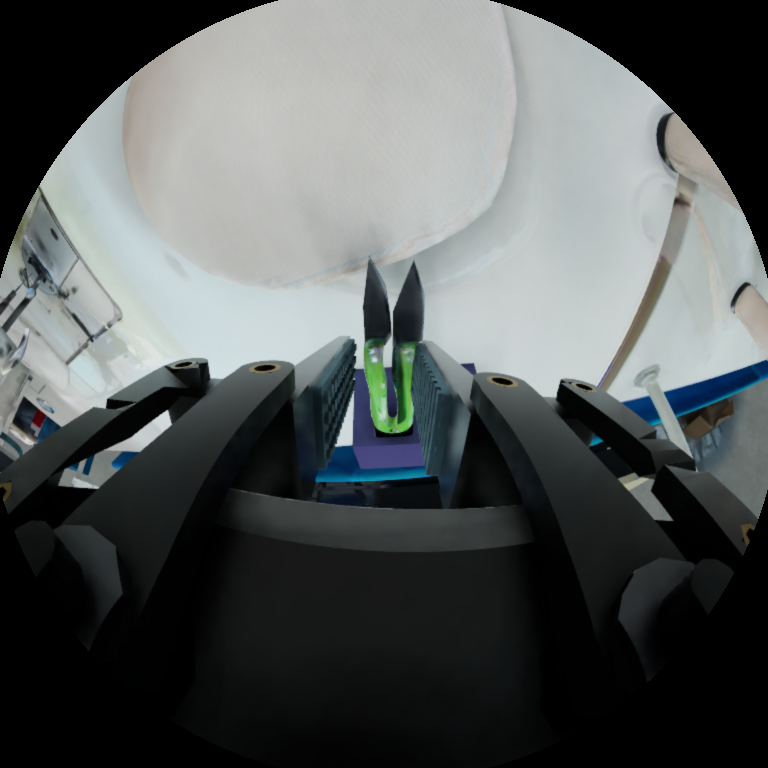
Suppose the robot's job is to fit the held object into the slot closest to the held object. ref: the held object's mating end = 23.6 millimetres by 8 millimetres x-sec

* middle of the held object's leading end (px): [393, 428]
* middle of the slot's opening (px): [393, 430]
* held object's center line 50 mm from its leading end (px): [391, 372]
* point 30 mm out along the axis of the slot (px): [392, 404]
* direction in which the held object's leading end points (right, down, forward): [0.05, 0.63, 0.78]
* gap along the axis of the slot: 3.4 mm
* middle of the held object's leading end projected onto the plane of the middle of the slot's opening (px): [393, 430]
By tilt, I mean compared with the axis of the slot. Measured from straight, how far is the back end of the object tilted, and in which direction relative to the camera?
2.6°, away from the camera
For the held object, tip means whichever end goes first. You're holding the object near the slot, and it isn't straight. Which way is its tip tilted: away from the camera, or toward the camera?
toward
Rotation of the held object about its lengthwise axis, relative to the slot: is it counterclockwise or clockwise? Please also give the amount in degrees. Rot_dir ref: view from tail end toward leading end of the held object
clockwise, 1.9°
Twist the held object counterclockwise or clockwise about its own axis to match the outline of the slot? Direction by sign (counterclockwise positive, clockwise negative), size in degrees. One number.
1.9
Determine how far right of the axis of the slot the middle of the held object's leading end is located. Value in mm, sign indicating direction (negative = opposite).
0.0
